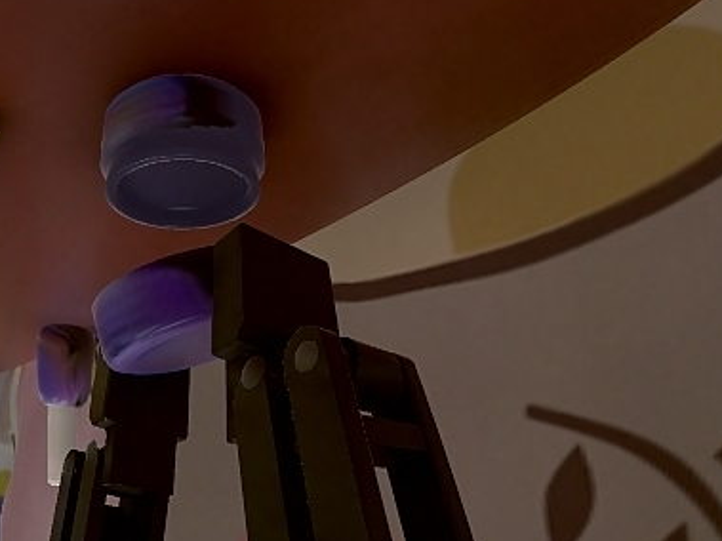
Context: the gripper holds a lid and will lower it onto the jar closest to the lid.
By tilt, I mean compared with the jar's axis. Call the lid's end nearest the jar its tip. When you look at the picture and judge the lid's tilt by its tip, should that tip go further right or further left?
The tip should go further right.
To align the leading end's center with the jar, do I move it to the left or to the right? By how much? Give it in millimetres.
left, 0.4 mm
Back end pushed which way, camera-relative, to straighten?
Away from the camera.
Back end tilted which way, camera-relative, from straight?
Toward the camera.
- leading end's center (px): (186, 291)
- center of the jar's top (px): (182, 197)
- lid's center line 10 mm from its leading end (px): (202, 341)
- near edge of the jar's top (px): (182, 154)
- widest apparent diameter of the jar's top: 156 px
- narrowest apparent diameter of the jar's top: 74 px
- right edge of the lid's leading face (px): (275, 266)
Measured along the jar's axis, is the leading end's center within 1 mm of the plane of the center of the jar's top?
no
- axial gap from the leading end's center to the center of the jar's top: 19.8 mm
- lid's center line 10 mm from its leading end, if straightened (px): (187, 343)
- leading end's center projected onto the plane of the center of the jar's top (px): (184, 196)
